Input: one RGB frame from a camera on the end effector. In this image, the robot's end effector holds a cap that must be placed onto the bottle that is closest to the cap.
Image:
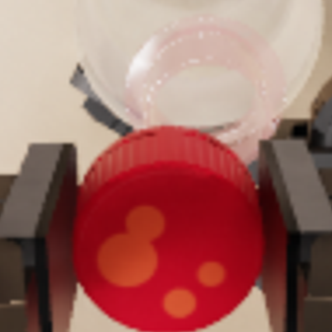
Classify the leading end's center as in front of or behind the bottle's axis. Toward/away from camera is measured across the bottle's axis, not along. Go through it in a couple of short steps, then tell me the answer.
Leading end at (167, 210), bottle at (207, 120)
Gap along the axis ≈ 32.8 mm
Pushed straight on, it lands at (165, 138)
Its miss has a component of 13.6 px away from the viewer
Scale that way ≈ 4.92 px/mm
Offset = 13.6 / 4.92 = 2.8 mm
=> Behind
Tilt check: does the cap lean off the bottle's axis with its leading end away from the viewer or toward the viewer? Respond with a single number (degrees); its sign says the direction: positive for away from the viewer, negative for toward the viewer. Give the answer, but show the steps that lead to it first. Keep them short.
If it were straight, the cap would be seen about 25° from end-on
It's seen about 24° from end-on
Its tail end leans 25 - 24 = 1° toward the viewer, so its leading end points away from the viewer
=> 1
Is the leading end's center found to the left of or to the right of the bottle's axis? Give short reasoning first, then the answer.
Leading end at (167, 210), bottle at (207, 120)
Gap along the axis ≈ 32.8 mm
Pushed straight on, it lands at (165, 138)
Its miss has a component of 44.4 px to the left
Scale that way ≈ 5.25 px/mm
Offset = 44.4 / 5.25 = 8.5 mm
=> Left
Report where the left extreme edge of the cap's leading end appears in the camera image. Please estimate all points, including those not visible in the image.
(77, 219)
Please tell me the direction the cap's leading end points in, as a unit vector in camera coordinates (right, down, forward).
[-0.04, -0.37, 0.93]
